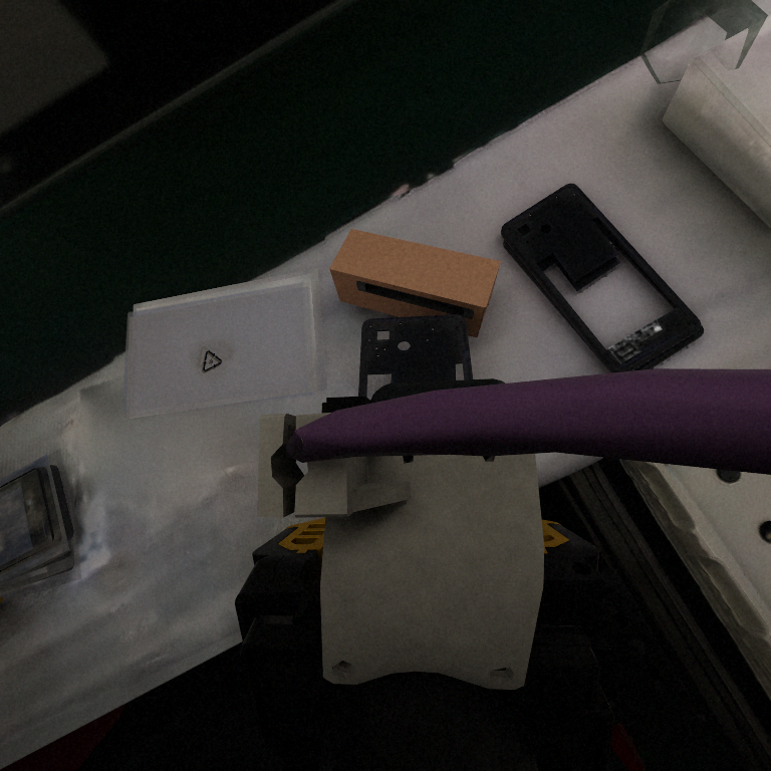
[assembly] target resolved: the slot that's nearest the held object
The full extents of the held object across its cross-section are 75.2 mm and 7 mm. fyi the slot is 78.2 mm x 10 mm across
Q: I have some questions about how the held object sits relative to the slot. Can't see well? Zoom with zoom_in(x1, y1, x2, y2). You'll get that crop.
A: zoom_in(290, 230, 510, 450)
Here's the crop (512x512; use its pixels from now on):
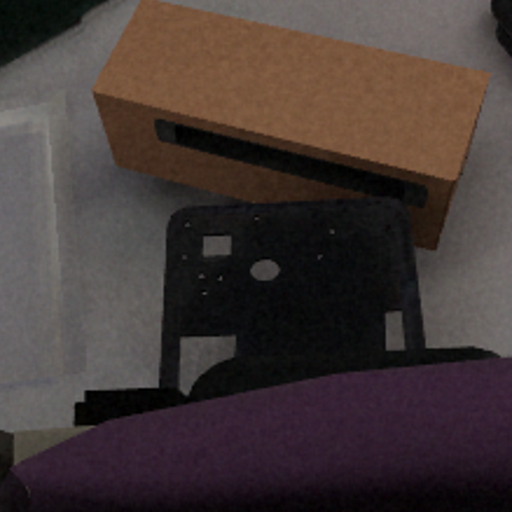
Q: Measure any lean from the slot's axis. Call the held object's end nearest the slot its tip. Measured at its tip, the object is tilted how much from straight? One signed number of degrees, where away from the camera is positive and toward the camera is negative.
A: +8.7°
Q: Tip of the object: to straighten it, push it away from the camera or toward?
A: Toward
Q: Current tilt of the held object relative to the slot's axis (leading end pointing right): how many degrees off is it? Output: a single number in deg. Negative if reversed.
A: -19.2
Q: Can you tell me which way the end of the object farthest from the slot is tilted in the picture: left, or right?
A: Right
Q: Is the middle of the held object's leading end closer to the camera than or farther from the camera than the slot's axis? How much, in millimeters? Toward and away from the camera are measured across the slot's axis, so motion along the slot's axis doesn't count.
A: 1.2 mm closer
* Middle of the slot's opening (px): (286, 162)
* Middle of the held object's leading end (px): (286, 205)
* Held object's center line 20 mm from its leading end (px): (288, 258)
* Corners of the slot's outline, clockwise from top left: (172, 123), (406, 182), (402, 201), (176, 143)
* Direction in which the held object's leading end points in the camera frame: [0.01, -0.89, 0.46]
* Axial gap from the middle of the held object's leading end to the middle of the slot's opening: 15.8 mm
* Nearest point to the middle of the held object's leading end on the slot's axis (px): (269, 200)
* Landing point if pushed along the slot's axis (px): (302, 166)
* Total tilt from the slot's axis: 21.0°
